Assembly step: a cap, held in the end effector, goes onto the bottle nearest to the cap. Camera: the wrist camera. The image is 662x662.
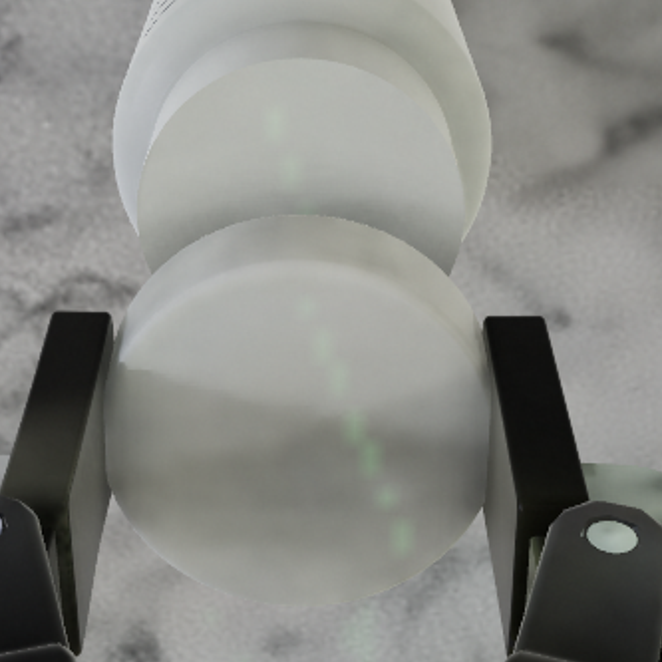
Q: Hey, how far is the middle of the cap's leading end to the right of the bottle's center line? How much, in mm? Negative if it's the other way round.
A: 0.5
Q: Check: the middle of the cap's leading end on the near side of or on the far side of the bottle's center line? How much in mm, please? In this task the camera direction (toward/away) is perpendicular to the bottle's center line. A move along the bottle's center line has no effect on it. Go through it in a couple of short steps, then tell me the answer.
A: Leading end at (299, 386), bottle at (299, 216)
Gap along the axis ≈ 8.3 mm
Pushed straight on, it lands at (300, 356)
Its miss has a component of 139.9 px to the far side
Scale that way ≈ 7.24 px/mm
Offset = 139.9 / 7.24 = 19.3 mm
Answer: far side, 19.3 mm
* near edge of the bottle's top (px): (303, 57)
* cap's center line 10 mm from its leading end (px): (298, 428)
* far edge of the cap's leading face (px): (296, 545)
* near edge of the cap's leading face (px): (303, 211)
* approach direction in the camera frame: [0.02, -0.37, 0.93]
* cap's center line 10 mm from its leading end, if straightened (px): (299, 426)
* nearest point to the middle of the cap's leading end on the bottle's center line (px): (299, 242)
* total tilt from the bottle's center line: 2 degrees
